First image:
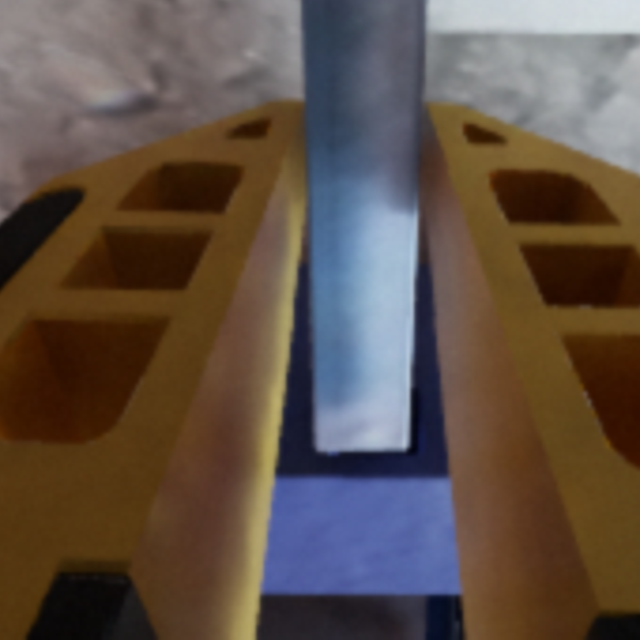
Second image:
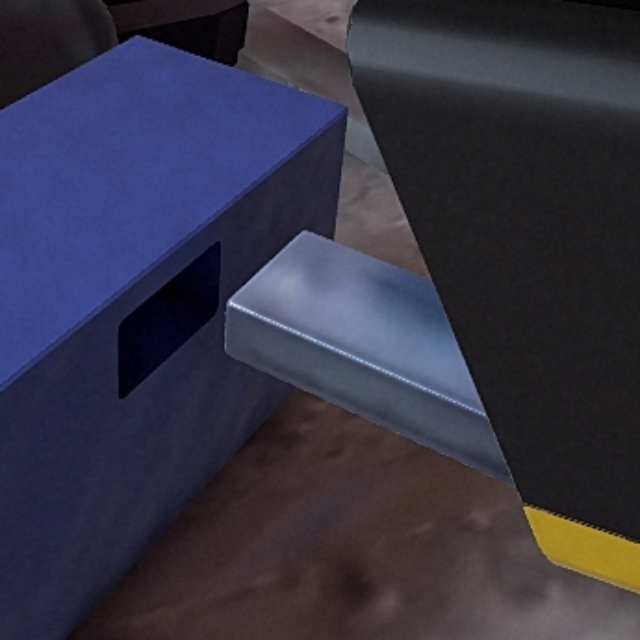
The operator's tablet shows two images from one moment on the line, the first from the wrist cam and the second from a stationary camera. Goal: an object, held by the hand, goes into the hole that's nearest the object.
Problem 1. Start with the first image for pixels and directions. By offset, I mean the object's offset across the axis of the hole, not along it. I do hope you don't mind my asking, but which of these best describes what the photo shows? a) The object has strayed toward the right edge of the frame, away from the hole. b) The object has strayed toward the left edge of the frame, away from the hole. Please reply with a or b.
b
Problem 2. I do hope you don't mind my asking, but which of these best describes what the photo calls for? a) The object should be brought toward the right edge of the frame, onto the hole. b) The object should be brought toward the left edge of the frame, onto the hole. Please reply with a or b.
a
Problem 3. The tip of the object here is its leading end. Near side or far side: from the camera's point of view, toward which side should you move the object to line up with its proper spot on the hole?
Far side
